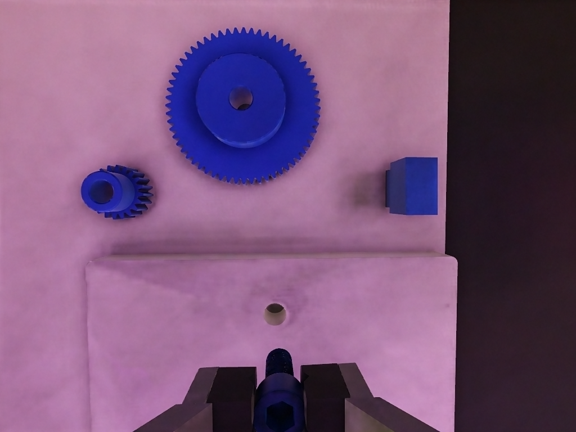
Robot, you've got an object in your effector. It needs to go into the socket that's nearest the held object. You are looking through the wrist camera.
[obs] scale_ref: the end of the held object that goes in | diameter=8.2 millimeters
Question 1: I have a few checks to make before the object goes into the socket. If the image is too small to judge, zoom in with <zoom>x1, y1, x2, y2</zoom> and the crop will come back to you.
<zoom>170, 252, 350, 432</zoom>
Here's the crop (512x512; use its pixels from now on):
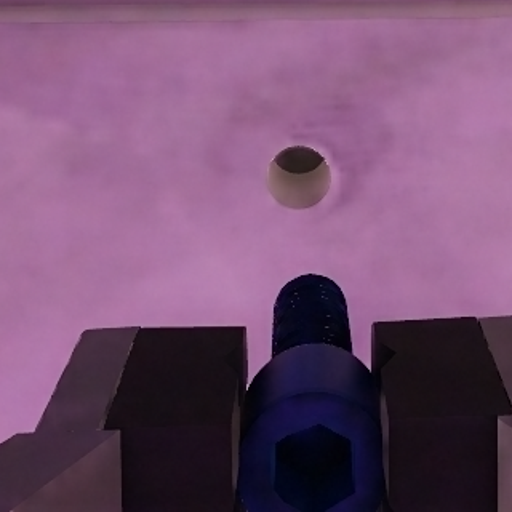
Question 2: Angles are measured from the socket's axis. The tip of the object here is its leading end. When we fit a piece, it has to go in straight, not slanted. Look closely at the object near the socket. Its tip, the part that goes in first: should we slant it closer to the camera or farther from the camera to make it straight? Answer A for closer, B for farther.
A
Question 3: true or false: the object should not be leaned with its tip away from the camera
true
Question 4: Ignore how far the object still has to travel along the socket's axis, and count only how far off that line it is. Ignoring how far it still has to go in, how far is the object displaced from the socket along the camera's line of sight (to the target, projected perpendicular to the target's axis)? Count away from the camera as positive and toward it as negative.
+4.6 mm
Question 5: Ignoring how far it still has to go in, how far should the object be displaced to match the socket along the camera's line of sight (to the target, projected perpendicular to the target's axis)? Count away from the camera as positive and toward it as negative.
-4.6 mm
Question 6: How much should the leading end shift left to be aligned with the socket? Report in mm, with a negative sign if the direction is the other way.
1.4
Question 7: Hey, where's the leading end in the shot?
(310, 307)
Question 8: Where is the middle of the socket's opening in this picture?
(298, 177)
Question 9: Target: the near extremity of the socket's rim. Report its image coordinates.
(298, 146)
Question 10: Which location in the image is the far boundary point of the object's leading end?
(310, 344)
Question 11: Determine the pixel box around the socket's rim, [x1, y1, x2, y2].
[267, 146, 330, 208]
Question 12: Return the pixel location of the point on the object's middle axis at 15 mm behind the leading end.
(310, 384)
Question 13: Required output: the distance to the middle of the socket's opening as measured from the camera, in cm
13.1 cm
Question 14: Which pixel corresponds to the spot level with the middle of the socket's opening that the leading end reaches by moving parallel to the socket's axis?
(308, 209)
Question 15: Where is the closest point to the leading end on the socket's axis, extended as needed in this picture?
(297, 267)
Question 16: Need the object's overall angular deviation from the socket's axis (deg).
2
